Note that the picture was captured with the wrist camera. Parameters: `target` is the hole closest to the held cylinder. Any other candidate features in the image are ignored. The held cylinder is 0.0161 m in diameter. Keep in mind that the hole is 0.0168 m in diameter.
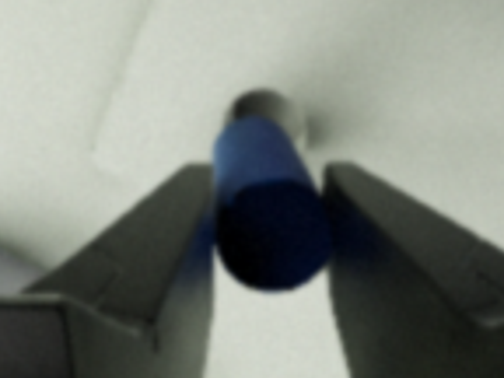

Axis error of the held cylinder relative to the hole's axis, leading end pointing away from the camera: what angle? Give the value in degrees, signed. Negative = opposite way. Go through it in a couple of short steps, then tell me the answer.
Leading end at (252,156)
30 mm back along its center line: (264,198)
If it were straight, that would be at (230,215)
The difference has a component of 26.4 px closer to the camera
At about 5.88 px/mm, that's 26.4 / 5.88 = 4.5 mm
Its rear end leans asin(4.5 / 30) = 9° that way, so its leading end points farther from the camera
Answer: 9
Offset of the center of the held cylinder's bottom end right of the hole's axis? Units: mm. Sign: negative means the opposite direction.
-0.2
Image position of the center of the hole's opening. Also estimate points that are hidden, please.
(264,130)
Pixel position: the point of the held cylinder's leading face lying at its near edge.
(266,117)
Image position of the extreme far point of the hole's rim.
(250,166)
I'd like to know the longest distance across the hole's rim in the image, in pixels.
83
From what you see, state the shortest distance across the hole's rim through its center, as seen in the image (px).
79
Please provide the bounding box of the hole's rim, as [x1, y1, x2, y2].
[223, 89, 306, 169]
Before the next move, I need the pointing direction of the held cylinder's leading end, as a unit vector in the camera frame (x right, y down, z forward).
[-0.02, -0.26, 0.97]
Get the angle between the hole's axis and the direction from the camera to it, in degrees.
17
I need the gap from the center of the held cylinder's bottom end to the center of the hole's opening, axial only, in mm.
7.5
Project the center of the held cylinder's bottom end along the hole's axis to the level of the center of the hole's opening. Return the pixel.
(257,145)
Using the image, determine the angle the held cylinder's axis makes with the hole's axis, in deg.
12
